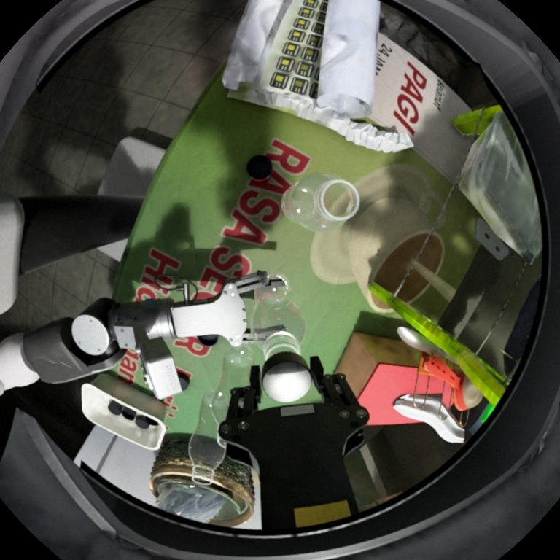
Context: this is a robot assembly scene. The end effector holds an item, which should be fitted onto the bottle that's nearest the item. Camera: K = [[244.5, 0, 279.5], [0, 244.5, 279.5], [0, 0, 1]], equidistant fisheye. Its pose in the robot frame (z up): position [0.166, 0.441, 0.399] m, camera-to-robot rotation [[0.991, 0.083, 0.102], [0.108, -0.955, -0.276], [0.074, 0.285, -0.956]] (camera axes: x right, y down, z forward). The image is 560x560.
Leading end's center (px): (285, 372)
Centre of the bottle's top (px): (283, 359)
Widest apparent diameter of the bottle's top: 36 px
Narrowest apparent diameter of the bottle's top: 29 px
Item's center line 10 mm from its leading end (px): (286, 378)
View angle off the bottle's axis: 36 degrees
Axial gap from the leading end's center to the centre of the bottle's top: 21.4 mm
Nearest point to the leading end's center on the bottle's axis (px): (285, 373)
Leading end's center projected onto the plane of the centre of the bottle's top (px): (283, 358)
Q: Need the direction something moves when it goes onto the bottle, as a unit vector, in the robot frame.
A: [0.00, 0.00, -1.00]
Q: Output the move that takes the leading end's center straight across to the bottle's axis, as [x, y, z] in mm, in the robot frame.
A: [0.1, -1.7, 0.0]
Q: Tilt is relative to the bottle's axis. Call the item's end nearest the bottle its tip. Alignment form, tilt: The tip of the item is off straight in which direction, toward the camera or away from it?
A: The tip is off straight by 8° away from the camera.
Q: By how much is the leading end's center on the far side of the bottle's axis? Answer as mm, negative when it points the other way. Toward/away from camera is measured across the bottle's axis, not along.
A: -1.7
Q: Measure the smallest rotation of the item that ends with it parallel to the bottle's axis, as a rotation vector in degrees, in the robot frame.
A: [8, 2, 0]
